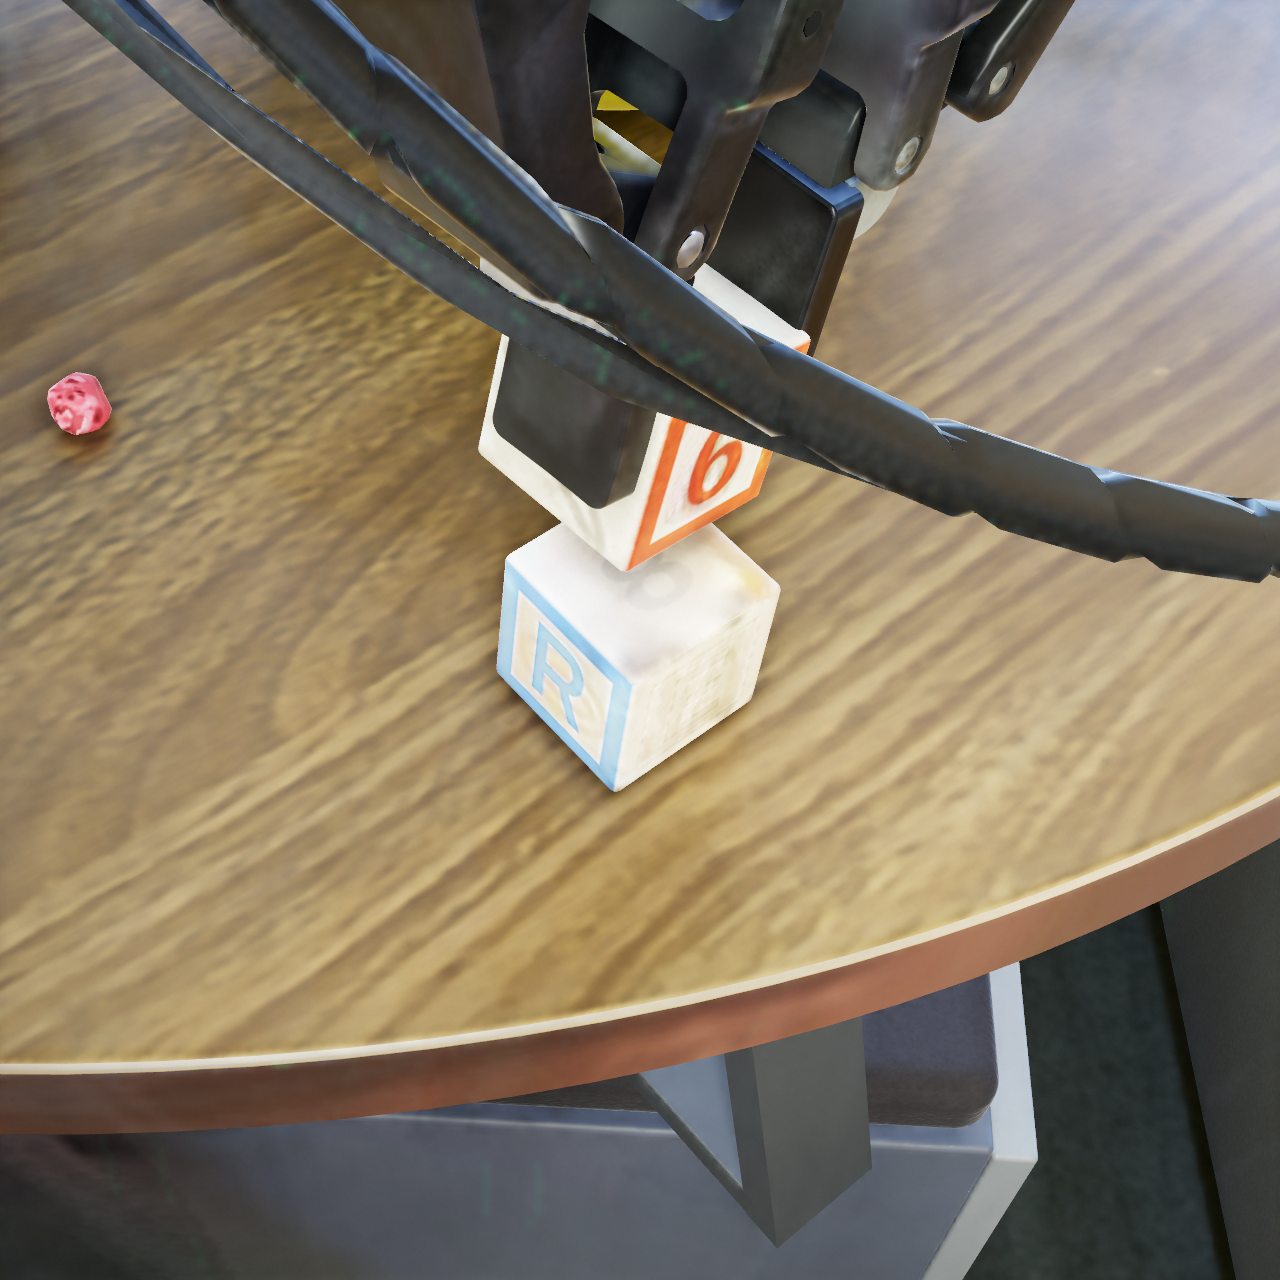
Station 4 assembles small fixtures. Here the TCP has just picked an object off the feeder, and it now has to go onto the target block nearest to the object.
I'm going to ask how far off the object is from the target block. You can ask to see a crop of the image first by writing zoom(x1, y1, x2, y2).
zoom(420, 370, 950, 900)
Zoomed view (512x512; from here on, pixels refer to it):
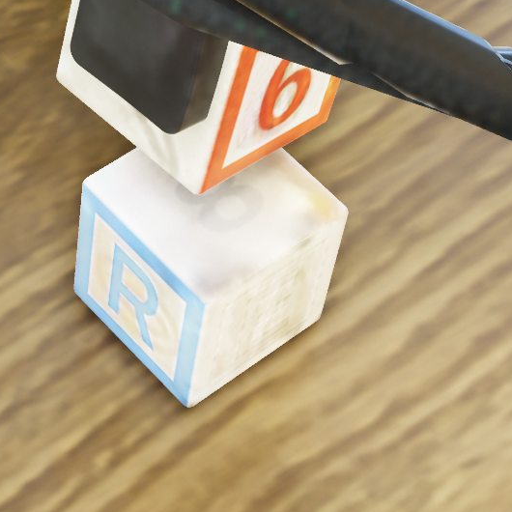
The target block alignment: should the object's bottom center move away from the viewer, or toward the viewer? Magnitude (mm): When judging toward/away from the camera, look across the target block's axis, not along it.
Toward, 11.4 mm
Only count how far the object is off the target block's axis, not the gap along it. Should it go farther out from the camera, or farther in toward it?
Farther in toward the camera, 11.4 mm.
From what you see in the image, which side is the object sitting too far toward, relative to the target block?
The left
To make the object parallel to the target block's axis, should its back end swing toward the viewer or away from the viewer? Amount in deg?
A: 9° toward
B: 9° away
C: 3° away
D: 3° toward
A
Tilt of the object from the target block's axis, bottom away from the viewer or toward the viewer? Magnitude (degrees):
Toward, 9°
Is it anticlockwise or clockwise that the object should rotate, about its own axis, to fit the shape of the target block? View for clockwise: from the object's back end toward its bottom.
Clockwise
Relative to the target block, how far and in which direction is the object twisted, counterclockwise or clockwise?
It's twisted 4° counterclockwise.
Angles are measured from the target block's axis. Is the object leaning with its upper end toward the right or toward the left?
Its upper end is leaning toward the right.
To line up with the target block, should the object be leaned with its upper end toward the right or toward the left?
Its upper end should be leaned toward the left.
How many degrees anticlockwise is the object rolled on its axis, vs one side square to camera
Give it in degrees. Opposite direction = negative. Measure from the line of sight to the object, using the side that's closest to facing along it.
-34
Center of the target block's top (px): (216, 193)
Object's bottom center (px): (191, 102)
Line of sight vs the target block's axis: 39°
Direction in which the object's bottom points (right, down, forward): [-0.21, 0.70, 0.69]
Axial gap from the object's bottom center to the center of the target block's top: 6.5 mm
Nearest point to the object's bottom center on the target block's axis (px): (220, 165)
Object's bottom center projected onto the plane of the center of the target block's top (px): (188, 130)
